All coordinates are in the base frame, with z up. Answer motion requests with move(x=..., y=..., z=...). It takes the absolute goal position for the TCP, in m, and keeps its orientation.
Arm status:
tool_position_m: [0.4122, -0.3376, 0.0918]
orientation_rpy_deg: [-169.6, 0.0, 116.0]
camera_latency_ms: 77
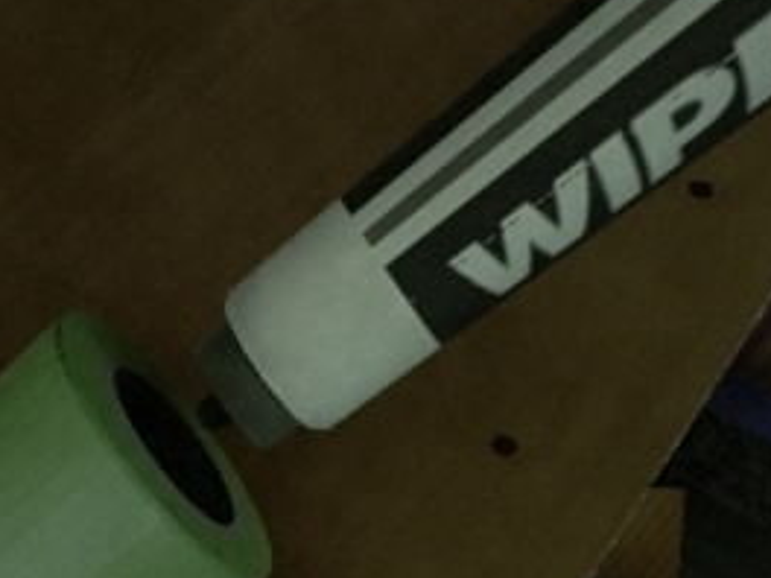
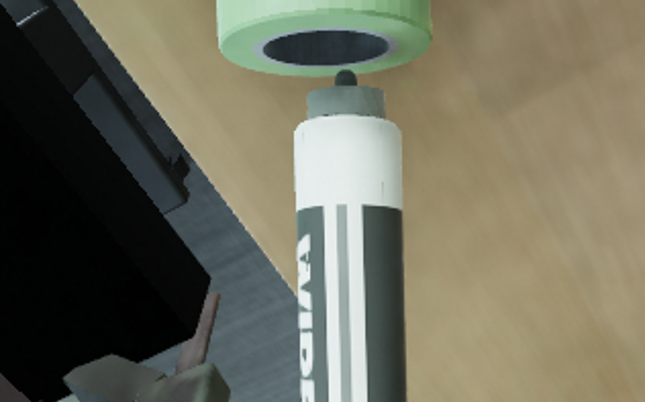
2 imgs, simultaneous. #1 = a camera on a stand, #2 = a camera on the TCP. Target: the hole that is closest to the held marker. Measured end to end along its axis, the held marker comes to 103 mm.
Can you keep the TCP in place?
move(x=0.4122, y=-0.3376, z=0.0918)
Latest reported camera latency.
77 ms
